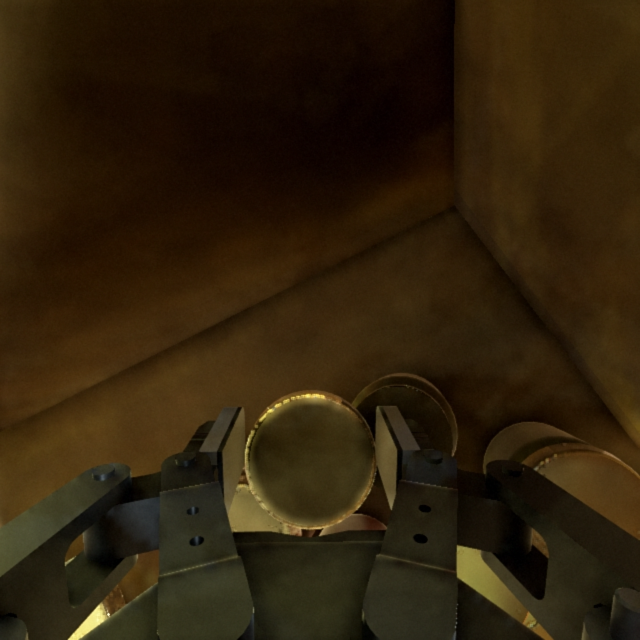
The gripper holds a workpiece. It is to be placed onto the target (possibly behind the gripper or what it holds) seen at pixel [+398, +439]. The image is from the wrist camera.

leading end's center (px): (311, 455)
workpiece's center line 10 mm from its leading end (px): (310, 459)
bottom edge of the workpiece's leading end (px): (310, 523)
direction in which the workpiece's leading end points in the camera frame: [-0.01, 0.16, 0.99]
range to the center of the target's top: 18.4 cm

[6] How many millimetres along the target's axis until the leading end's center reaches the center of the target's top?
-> Unclear when looking along the axis: probably 7 to 27 mm. A side view would settle it.
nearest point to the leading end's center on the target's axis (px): (397, 446)

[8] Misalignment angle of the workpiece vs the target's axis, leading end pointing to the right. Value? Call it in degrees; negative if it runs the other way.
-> -13.5

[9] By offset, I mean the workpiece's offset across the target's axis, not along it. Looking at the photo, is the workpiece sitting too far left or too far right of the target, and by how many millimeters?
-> Too far left, 33.7 mm

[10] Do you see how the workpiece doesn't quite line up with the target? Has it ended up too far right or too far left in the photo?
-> It's ended up too far left.

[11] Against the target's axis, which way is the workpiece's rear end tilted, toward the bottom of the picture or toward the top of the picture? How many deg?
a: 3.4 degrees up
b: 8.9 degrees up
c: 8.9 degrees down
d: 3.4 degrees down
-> a

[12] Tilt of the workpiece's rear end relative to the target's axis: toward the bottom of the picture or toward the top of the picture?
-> up

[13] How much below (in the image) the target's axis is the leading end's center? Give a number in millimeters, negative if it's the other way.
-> 4.9
